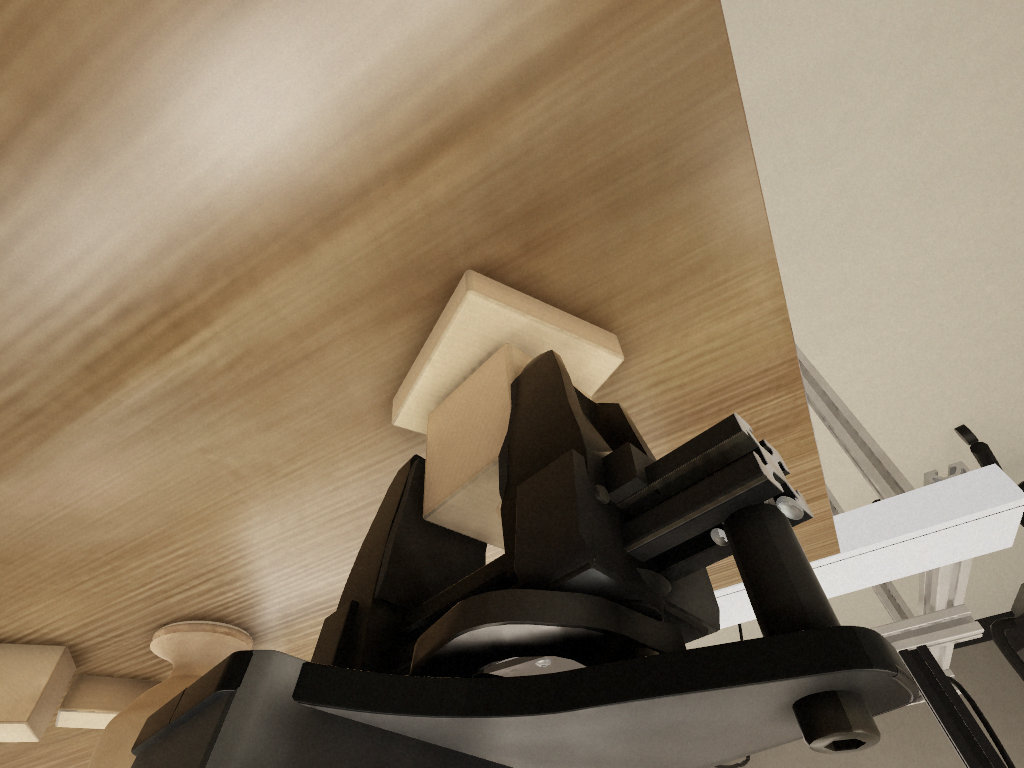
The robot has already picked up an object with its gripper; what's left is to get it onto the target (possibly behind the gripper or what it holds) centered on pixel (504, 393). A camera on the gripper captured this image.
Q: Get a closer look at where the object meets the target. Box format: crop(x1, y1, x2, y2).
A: crop(280, 160, 730, 610)
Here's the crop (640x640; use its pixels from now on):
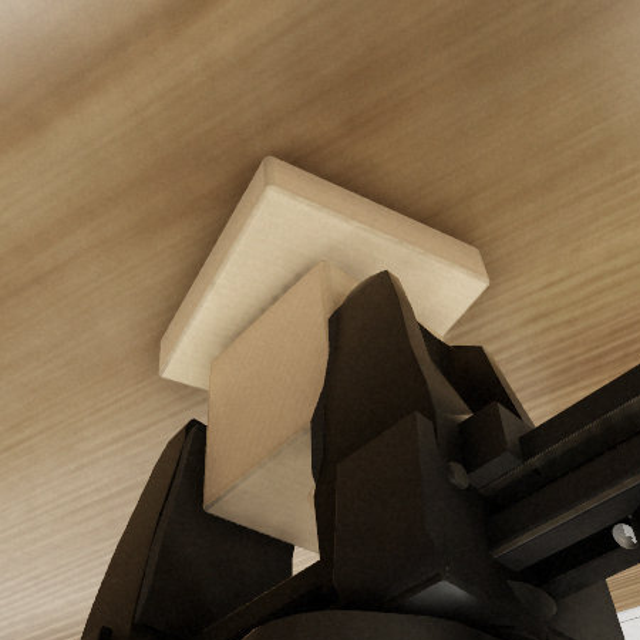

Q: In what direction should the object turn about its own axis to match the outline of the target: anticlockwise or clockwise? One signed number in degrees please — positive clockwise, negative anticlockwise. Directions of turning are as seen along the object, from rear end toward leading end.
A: -12

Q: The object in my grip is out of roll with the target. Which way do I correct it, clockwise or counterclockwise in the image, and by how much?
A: Counterclockwise, by 12°.

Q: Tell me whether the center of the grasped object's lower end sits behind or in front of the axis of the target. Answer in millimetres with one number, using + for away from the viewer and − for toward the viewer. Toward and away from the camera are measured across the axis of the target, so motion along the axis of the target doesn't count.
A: 1.9

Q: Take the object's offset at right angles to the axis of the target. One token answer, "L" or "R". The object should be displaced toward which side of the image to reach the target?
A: L

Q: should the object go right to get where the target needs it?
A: no
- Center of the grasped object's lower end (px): x=326, y=351
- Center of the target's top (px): x=319, y=331
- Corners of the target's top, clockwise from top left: x=267, y=183, x=495, y=282, x=355, y=436, x=154, y=378
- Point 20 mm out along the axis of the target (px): x=329, y=420
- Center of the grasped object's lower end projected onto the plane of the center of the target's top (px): x=325, y=338
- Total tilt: 0°
